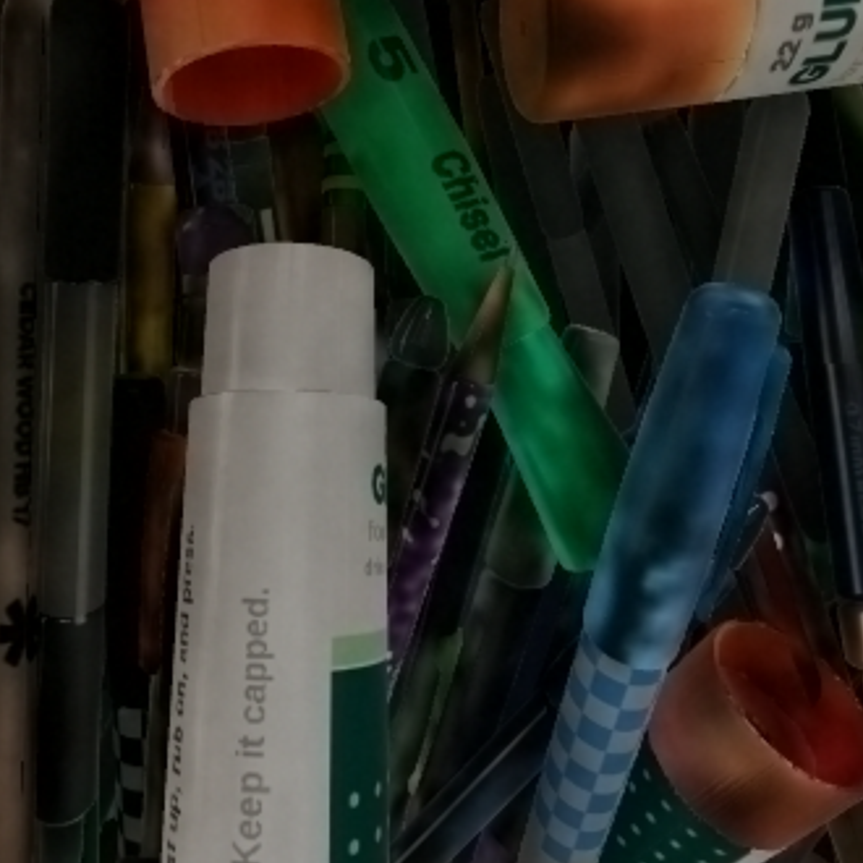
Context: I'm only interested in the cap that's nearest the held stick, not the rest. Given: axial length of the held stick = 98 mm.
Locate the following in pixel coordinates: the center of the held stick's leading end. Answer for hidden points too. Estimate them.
(292, 272)

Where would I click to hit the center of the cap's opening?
(253, 88)

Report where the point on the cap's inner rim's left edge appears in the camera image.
(162, 100)

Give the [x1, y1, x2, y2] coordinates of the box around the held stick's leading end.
[209, 242, 373, 296]

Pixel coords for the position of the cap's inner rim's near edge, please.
(246, 46)

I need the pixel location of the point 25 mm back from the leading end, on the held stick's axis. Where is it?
(287, 449)

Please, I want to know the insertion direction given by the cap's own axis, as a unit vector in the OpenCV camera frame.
[-0.16, -0.98, 0.10]

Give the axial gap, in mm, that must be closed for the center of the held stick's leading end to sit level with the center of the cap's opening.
23.5 mm

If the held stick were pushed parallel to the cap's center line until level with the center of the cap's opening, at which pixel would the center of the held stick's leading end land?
(267, 115)

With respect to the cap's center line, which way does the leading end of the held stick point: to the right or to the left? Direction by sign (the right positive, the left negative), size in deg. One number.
+10

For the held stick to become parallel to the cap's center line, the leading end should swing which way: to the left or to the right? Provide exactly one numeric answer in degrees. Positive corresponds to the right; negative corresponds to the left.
-10

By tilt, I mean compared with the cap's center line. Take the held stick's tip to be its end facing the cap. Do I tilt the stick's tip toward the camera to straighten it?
Yes.

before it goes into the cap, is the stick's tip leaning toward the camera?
no

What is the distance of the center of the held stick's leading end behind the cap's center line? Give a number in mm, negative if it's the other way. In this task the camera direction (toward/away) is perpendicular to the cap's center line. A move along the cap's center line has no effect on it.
+10.1
